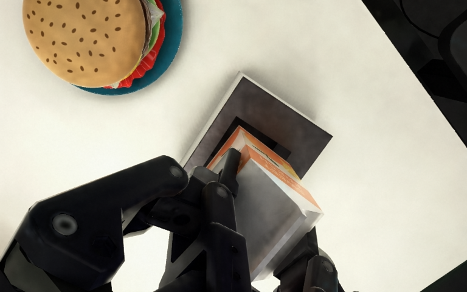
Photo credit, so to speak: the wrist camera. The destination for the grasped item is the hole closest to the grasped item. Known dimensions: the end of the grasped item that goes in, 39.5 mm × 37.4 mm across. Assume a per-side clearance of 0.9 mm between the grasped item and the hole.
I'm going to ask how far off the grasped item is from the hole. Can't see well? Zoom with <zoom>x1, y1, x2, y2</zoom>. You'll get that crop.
<zoom>130, 22, 400, 292</zoom>
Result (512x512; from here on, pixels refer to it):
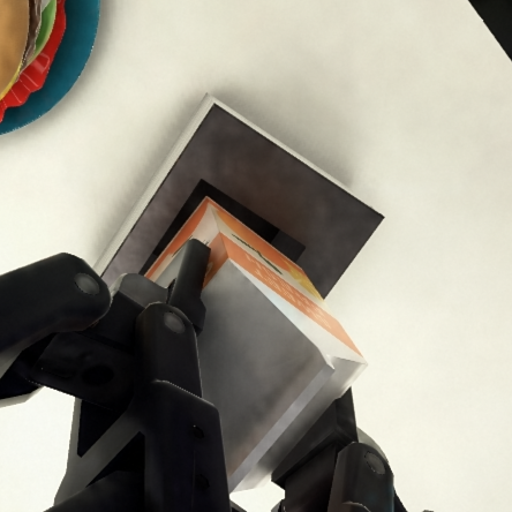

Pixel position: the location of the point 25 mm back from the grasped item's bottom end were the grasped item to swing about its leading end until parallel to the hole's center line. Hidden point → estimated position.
(224, 304)

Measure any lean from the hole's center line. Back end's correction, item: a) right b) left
b

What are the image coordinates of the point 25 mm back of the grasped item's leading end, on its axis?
(226, 302)

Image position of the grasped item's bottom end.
(219, 277)

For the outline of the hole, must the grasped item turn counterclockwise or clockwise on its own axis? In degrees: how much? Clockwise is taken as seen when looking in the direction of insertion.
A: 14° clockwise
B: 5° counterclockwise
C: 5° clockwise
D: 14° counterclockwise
B

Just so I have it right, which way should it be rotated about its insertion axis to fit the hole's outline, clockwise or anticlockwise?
Anticlockwise

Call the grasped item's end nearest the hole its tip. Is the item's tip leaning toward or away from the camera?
It's leaning away from the camera.

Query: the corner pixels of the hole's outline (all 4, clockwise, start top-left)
(201, 178), (307, 246), (239, 341), (134, 278)

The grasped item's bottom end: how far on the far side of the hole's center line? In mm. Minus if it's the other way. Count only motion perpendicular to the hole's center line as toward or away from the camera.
3

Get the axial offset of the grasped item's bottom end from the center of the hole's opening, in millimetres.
4

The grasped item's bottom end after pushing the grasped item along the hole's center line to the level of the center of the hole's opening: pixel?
(218, 273)

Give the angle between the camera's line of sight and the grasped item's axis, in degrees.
17
